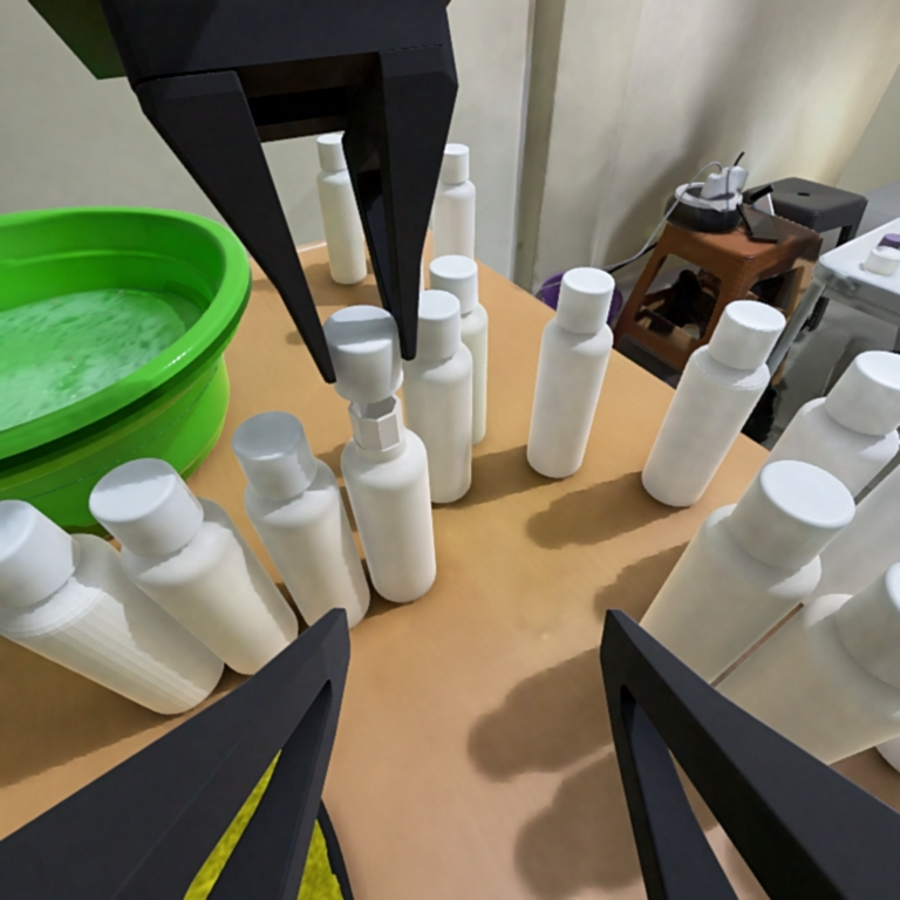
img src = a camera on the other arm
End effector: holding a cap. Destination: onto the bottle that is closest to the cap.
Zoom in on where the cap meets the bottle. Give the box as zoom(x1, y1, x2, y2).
zoom(320, 300, 470, 450)
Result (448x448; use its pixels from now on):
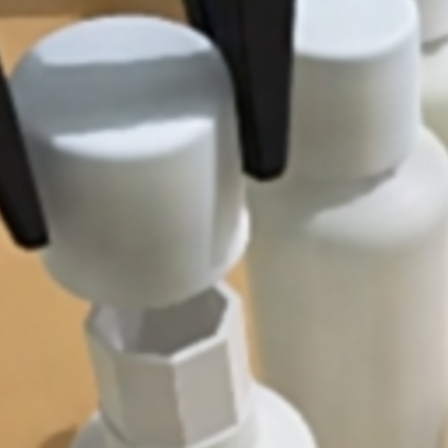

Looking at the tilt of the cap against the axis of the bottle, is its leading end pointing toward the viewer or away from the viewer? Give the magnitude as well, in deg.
Away, 5 degrees

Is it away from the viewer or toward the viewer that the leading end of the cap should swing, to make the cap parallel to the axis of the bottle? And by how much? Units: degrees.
Toward, 5 degrees

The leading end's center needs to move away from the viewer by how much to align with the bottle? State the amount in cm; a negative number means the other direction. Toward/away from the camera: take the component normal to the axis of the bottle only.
0.02

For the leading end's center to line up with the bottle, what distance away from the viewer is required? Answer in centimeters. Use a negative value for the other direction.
0.02

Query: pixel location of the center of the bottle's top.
(162, 311)

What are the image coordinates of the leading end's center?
(143, 235)

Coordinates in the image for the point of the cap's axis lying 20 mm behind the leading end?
(120, 101)

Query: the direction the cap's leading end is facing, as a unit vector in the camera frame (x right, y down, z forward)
[-0.01, 0.62, 0.79]

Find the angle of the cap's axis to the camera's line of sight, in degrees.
47 degrees

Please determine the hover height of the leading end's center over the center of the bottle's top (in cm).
1.25 cm

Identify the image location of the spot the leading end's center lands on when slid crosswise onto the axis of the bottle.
(148, 233)

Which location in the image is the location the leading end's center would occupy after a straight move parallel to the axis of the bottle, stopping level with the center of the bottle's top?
(157, 313)
